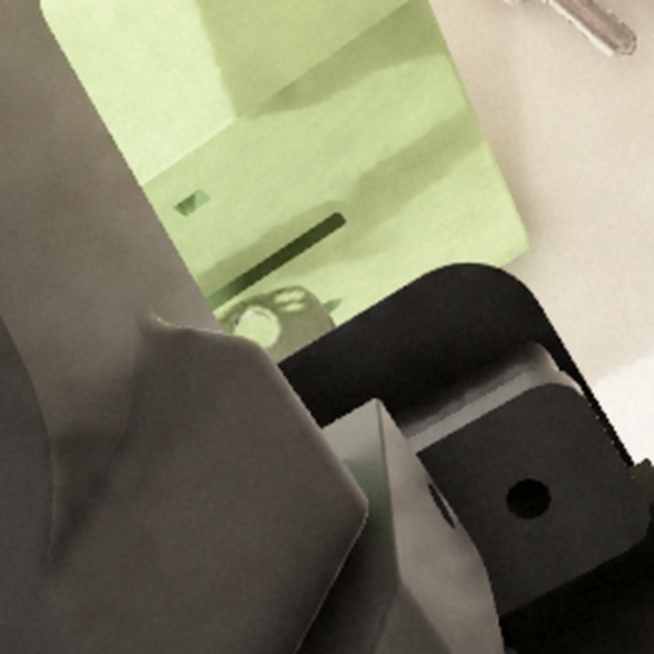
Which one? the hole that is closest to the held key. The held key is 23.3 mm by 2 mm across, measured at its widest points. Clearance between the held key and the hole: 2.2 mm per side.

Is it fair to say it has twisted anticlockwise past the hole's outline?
No
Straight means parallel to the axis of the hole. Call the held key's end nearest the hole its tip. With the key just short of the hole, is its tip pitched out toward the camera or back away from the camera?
Back away from the camera
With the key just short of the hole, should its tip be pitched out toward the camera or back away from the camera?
Out toward the camera
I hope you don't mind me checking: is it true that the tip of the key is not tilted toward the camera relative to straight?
Yes
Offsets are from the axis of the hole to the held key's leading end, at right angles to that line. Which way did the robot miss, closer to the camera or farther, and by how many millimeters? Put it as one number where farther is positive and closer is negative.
-5.0 mm
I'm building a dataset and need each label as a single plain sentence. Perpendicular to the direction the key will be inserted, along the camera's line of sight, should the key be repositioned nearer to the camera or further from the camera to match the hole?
It should be repositioned further from the camera.
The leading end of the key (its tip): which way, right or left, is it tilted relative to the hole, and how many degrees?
Right, 2°
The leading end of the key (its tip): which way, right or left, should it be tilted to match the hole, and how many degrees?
Left, 2°
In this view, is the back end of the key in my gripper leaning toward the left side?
Yes
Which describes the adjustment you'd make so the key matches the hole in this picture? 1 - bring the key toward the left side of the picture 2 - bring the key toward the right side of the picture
2
